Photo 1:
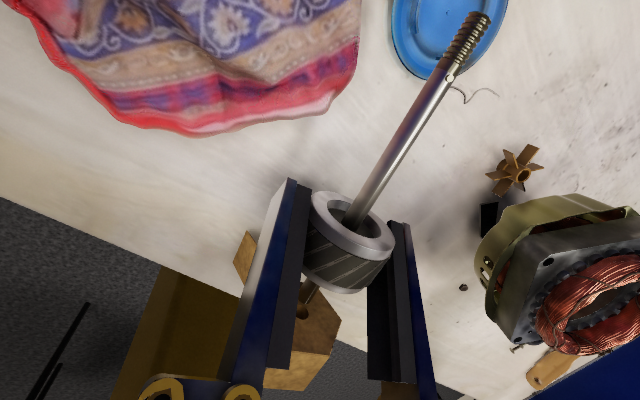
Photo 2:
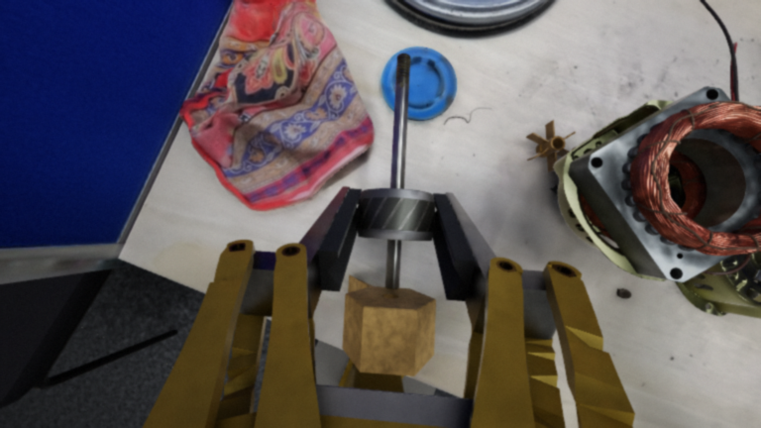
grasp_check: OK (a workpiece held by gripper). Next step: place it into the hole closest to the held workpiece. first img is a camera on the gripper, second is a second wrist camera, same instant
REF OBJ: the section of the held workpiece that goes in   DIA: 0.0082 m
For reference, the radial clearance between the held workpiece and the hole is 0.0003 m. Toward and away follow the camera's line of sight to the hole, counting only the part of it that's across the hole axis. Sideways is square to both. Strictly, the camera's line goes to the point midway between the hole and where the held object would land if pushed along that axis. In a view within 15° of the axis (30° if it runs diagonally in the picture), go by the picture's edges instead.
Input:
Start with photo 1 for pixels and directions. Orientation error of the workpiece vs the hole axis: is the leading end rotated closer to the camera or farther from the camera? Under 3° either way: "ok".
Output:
ok
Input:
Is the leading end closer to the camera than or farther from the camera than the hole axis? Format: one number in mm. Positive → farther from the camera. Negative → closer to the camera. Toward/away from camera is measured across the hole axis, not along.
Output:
5.9
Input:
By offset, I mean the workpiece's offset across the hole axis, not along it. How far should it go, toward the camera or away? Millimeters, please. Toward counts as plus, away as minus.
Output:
+5.9 mm
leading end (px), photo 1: (303, 298)
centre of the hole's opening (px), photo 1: (300, 311)
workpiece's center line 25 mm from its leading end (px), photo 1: (324, 264)
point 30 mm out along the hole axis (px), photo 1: (327, 270)
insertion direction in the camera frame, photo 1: [-0.44, 0.81, 0.38]
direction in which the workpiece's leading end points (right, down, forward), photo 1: [-0.45, 0.81, 0.38]
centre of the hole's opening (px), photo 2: (390, 296)
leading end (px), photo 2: (392, 288)
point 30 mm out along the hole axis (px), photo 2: (392, 241)
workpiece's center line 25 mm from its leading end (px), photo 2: (394, 244)
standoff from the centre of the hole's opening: 2.9 mm
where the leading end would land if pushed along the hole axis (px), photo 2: (391, 293)
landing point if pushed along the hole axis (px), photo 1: (301, 301)
